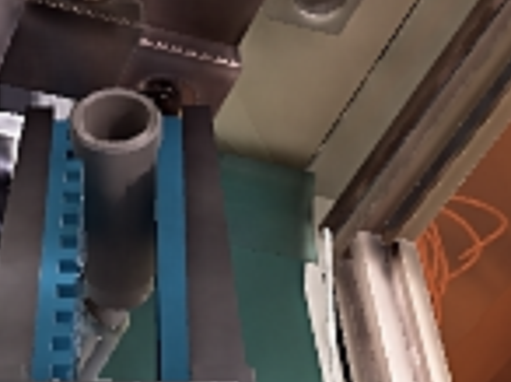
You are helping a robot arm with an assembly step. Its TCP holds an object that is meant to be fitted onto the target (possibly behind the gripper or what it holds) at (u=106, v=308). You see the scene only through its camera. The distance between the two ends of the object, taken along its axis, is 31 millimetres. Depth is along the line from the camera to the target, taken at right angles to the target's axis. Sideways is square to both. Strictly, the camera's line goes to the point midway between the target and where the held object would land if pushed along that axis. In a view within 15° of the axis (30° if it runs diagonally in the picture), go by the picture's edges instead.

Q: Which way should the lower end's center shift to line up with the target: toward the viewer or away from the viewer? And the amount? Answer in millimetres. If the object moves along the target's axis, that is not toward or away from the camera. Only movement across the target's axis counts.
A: 0.7 mm toward
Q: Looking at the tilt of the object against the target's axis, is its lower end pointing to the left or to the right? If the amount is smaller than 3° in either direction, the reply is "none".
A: Right
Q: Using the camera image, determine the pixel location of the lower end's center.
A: [119, 284]
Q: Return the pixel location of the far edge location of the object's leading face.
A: [131, 259]
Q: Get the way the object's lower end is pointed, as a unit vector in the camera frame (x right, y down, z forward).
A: [0.08, 0.67, 0.74]
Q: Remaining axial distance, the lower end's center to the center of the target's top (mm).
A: 4.6 mm
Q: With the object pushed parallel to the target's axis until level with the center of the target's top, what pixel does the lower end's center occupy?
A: [107, 304]
